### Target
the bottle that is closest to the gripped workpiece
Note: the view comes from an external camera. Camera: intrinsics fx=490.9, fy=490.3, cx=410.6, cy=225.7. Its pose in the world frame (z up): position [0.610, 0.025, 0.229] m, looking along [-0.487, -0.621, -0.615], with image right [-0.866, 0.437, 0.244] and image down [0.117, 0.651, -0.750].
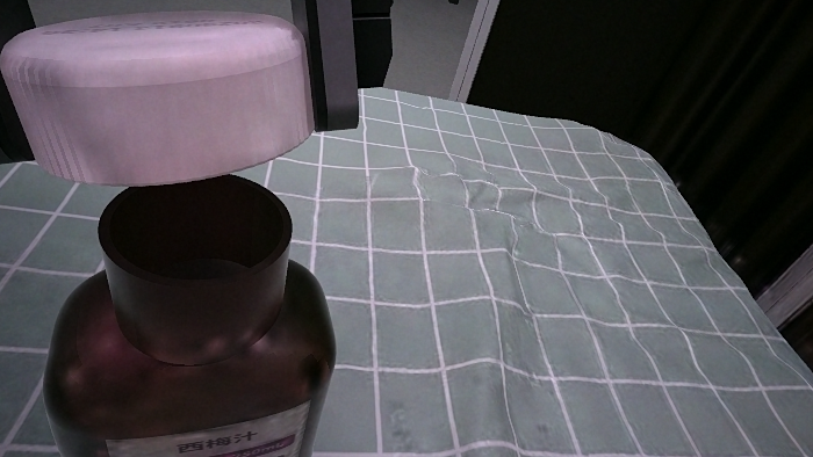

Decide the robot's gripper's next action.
Swing the gripped workpiece's tail end 10° right and 13° closer to the camera, pivoting on its bottom. Shift the gripped workpiece 2 mm right and 2 mm farther from the camera. Then guide it straight on.

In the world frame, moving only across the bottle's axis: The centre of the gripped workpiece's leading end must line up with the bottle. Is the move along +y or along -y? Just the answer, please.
-y

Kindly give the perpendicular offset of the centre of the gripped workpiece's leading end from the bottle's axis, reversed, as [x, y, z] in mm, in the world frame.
[-2.1, -1.6, 0.0]

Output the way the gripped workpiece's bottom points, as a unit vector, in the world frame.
[-0.15, 0.25, -0.96]

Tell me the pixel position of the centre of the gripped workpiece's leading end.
(187, 133)

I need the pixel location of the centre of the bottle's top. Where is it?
(202, 221)

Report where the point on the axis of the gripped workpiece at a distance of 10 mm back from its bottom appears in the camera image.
(172, 71)

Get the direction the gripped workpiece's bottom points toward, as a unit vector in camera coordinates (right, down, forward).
[0.00, 0.86, 0.50]

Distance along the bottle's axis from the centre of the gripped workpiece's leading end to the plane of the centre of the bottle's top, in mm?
21 mm

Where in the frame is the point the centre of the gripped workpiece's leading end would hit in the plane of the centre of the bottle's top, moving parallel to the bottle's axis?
(191, 228)

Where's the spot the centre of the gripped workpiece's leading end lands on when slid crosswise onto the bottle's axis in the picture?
(199, 127)
